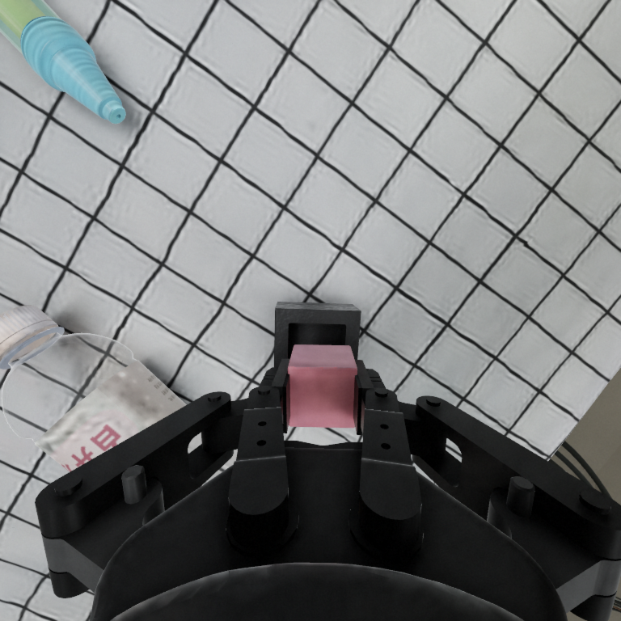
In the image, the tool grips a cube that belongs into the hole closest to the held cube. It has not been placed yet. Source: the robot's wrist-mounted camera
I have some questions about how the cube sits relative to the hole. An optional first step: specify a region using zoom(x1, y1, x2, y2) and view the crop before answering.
zoom(260, 280, 410, 430)
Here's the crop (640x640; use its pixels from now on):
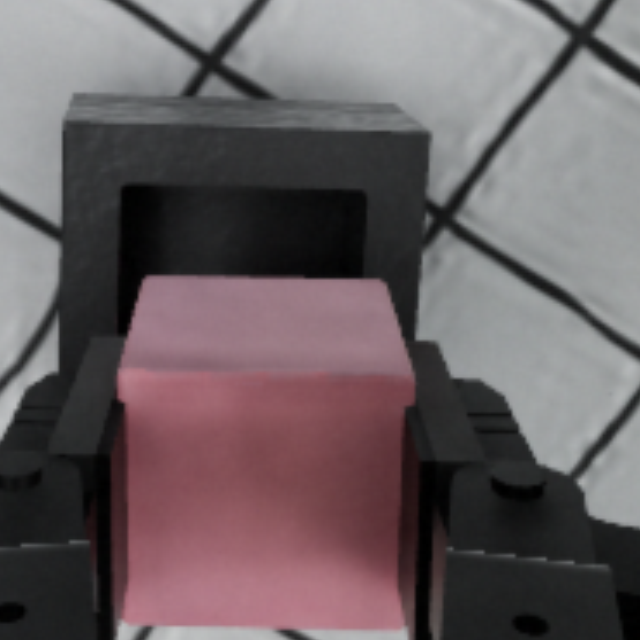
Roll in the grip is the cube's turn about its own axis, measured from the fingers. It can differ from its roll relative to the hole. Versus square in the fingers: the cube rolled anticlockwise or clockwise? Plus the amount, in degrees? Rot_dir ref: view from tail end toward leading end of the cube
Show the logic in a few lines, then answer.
Across its leading end, its midline runs from (143, 383) to (382, 387)
Square in the fingers, that would run from (143, 383) to (382, 387)
So it's rolled about 0°
So: 0 degrees
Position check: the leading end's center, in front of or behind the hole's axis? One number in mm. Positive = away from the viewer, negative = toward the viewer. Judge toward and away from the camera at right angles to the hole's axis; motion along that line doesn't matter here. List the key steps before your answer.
Leading end at (262, 385), hole at (239, 302)
Gap along the axis ≈ 12.3 mm
Pushed straight in, it lands at (254, 353)
Its miss has a component of 52.7 px away from the viewer
Scale that way ≈ 6.45 px/mm
Offset = 52.7 / 6.45 = 8.2 mm
So: +8.2
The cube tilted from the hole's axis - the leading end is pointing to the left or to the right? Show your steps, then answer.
Leading end at (262, 385)
30 mm back along its center line: (263, 494)
If it were straight, that would be at (287, 485)
The difference has a component of 25.3 px to the left
At about 8.79 px/mm, that's 25.3 / 8.79 = 2.9 mm
Its tail end leans asin(2.9 / 30) = 6° that way, so its leading end points to the right
So: Right
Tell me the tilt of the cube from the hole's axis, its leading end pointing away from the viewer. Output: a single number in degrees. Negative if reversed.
-1
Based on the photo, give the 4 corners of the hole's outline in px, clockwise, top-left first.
(119, 183), (368, 190), (353, 416), (113, 412)
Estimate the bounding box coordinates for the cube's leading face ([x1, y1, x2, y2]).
[142, 273, 386, 493]
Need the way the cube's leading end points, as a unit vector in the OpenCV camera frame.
[0.03, -0.21, 0.98]
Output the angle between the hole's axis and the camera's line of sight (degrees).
19 degrees
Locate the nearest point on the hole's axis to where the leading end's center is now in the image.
(246, 331)
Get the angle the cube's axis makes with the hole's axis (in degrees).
6 degrees
